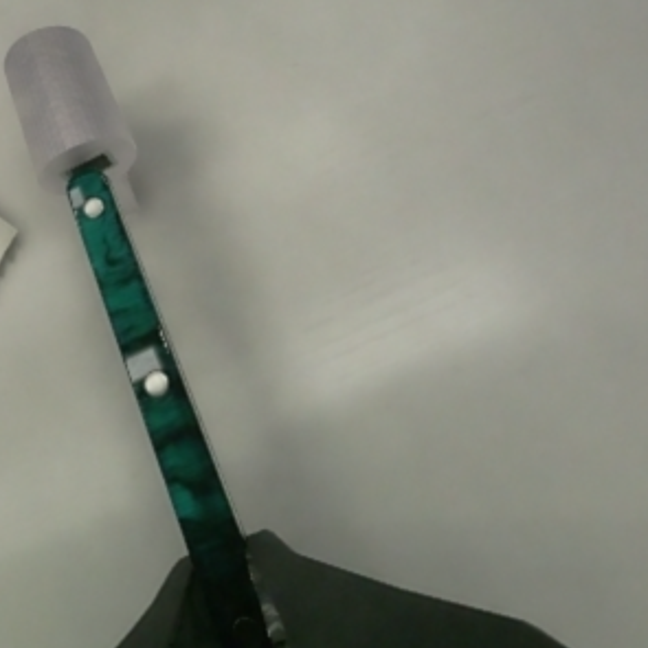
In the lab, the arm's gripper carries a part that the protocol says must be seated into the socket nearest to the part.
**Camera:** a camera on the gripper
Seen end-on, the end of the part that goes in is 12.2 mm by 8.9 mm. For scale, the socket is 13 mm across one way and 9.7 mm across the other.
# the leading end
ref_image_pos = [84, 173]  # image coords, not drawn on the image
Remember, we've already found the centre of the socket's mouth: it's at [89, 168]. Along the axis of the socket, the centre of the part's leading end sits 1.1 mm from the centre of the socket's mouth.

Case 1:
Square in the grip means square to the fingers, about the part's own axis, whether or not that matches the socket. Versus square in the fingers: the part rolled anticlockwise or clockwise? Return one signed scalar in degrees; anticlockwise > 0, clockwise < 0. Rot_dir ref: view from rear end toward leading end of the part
+5
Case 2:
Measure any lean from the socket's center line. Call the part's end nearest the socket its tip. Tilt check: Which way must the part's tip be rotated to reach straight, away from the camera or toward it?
The tip must be rotated 5° away from the camera.
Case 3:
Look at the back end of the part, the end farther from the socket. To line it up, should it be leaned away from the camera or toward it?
Toward it
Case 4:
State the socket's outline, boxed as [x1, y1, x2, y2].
[63, 152, 114, 183]
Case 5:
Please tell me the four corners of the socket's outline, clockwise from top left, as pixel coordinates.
[63, 172], [104, 152], [114, 165], [75, 183]
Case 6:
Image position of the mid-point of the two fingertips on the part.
[253, 628]
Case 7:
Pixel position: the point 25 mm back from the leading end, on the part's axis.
[114, 253]
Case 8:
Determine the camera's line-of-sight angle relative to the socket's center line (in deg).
62
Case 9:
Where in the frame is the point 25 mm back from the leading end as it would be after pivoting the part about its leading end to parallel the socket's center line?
[113, 251]
